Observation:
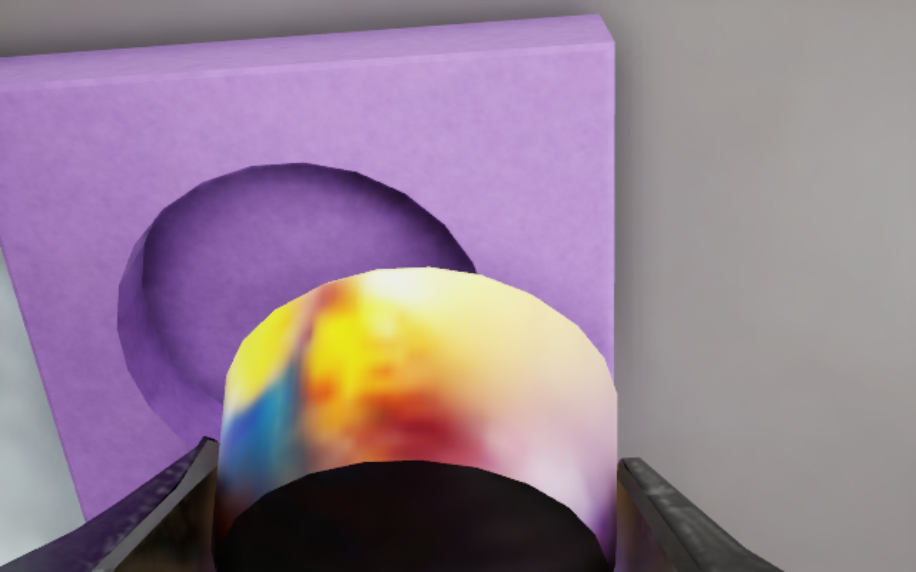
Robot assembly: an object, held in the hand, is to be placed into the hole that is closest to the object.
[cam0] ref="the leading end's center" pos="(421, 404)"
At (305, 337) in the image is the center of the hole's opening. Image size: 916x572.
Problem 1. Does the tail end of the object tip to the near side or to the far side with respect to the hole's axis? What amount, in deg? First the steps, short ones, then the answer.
If it were straight, the object would be seen about 34° from end-on
It's seen about 48° from end-on
Its tail end leans 48 - 34 = 14° to the far side, so its leading end points to the near side
Final answer: 14 deg to the far side

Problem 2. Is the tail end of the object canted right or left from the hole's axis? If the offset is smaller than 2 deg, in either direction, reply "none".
none
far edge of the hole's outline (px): (288, 484)
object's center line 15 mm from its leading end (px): (417, 487)
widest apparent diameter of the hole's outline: 378 px
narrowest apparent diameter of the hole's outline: 319 px
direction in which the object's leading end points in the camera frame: [0.01, -0.66, 0.75]
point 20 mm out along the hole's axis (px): (287, 411)
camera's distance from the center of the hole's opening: 16.2 cm
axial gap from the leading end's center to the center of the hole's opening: 14.3 mm
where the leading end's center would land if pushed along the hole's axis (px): (424, 352)
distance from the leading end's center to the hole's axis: 18.7 mm
